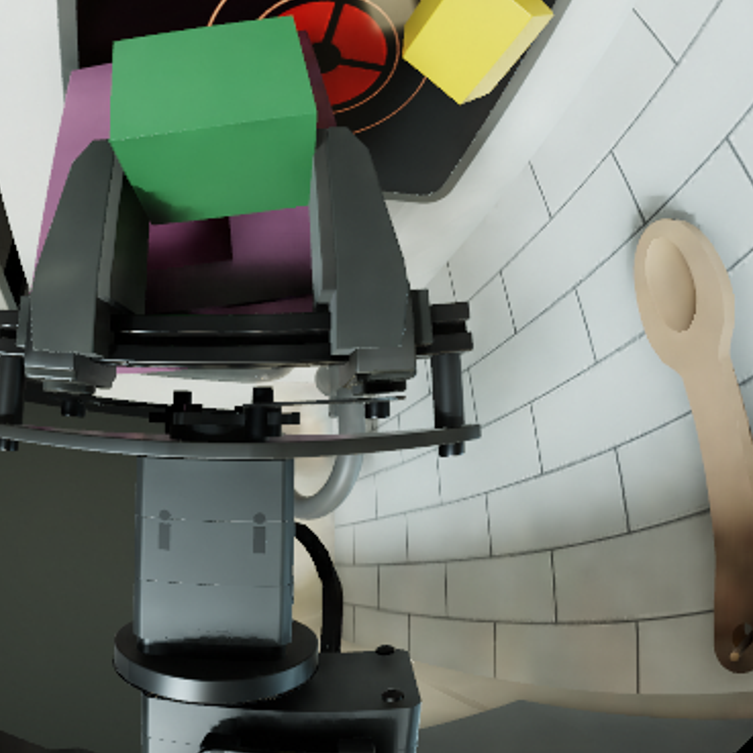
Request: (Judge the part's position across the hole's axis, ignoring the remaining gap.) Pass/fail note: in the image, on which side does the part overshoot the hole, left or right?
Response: Right
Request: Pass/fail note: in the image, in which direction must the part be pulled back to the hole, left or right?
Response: Left
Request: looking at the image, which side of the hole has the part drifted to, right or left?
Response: right
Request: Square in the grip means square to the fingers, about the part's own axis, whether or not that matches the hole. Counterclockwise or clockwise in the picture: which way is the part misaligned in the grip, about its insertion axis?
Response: counterclockwise
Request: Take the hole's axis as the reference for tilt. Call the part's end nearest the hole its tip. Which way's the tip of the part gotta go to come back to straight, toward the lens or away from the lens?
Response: Toward
